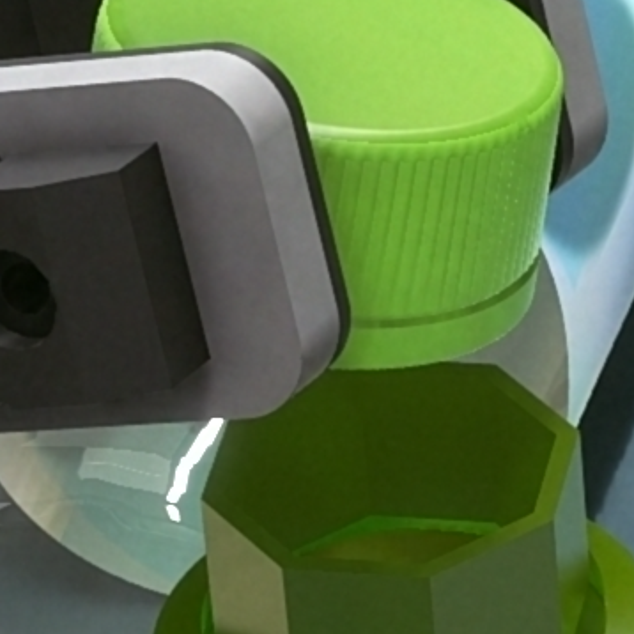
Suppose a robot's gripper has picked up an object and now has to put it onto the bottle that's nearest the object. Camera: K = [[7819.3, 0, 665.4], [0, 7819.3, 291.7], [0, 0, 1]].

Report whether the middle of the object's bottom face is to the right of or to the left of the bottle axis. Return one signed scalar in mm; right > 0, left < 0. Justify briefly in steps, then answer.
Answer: Bottom at (298, 255), bottle at (389, 464)
Gap along the axis ≈ 16.7 mm
Pushed straight on, it lands at (318, 466)
Its miss has a component of 71.0 px left
Scale that way ≈ 15.49 px/mm
Offset = 71.0 / 15.49 = 4.6 mm
Answer: -4.6
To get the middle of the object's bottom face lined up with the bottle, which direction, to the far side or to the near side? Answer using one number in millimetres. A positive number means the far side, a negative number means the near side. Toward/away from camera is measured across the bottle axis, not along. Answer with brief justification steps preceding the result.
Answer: Bottom at (298, 255), bottle at (389, 464)
Gap along the axis ≈ 16.7 mm
Pushed straight on, it lands at (318, 466)
Its miss has a component of 5.1 px to the far side
Scale that way ≈ 9.2 px/mm
Offset = 5.1 / 9.2 = 0.6 mm
Answer: -0.6
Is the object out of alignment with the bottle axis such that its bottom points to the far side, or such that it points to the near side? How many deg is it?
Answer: Near side, 7 degrees
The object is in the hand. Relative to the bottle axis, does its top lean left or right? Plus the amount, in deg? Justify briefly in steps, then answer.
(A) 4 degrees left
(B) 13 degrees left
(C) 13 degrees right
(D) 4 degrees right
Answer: Bottom at (298, 255)
10 mm back along its center line: (321, 115)
If it were straight, that would be at (285, 125)
The difference has a component of 35.8 px right
At about 15.96 px/mm, that's 35.8 / 15.96 = 2.2 mm
Its top leans asin(2.2 / 10) = 13° that way, so its bottom points left
Answer: C
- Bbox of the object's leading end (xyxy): [62, 145, 533, 370]
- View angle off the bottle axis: 54 degrees
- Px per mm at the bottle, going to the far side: 9.2
